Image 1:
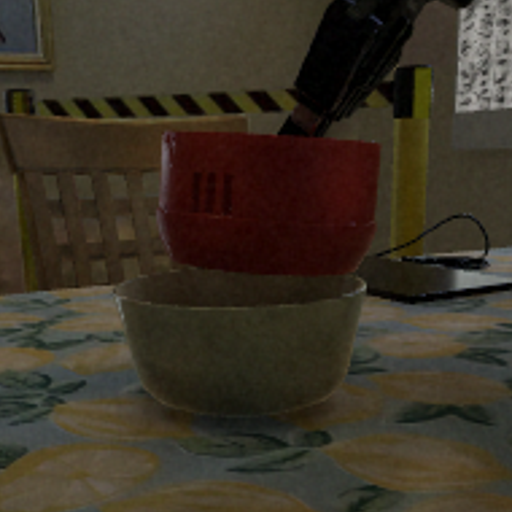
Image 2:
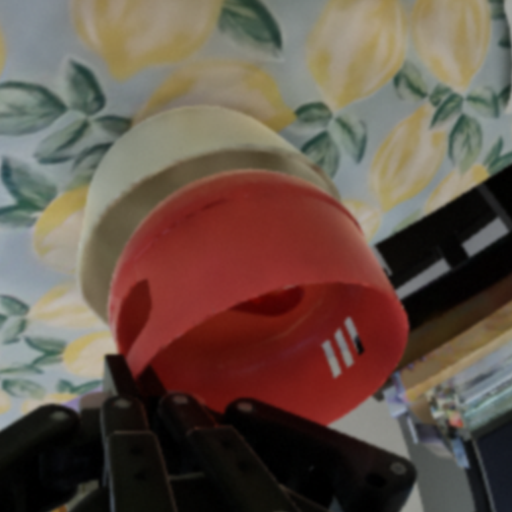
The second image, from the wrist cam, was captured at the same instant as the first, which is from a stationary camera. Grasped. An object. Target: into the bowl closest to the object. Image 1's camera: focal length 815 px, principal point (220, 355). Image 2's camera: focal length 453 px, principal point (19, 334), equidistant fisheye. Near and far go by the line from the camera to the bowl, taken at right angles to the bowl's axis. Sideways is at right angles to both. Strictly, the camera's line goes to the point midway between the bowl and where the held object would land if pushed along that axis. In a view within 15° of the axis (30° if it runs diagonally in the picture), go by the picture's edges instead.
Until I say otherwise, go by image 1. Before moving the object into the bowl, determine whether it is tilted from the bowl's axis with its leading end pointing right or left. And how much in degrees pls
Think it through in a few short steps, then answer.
Leading end at (261, 263)
50 mm back along its center line: (268, 173)
If it were straight, that would be at (260, 173)
The difference has a component of 8.1 px right
At about 1.8 px/mm, that's 8.1 / 1.8 = 4.5 mm
Its back end leans asin(4.5 / 50) = 5° that way, so its leading end points left
Answer: left, 5°
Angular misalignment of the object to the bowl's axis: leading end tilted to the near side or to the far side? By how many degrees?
near side, 1°
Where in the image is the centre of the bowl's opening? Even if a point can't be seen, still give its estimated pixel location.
(239, 284)
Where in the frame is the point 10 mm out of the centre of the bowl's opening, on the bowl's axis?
(238, 267)
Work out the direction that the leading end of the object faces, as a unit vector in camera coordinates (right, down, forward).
[-0.06, 0.97, 0.23]
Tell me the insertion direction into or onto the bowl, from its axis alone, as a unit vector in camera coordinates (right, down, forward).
[0.03, 0.97, 0.25]
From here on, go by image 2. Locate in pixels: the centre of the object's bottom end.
(229, 265)
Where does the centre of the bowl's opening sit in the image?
(218, 265)
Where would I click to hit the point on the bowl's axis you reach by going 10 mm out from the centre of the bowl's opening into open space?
(223, 280)
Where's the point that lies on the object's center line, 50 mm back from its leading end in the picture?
(261, 351)
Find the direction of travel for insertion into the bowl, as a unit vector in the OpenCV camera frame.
[-0.01, -0.83, 0.56]
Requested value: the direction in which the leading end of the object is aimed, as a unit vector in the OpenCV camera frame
[0.04, -0.78, 0.62]
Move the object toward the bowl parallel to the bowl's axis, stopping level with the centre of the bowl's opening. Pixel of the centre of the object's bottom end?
(222, 246)
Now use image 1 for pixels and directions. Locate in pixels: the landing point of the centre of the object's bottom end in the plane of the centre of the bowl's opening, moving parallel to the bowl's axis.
(262, 284)
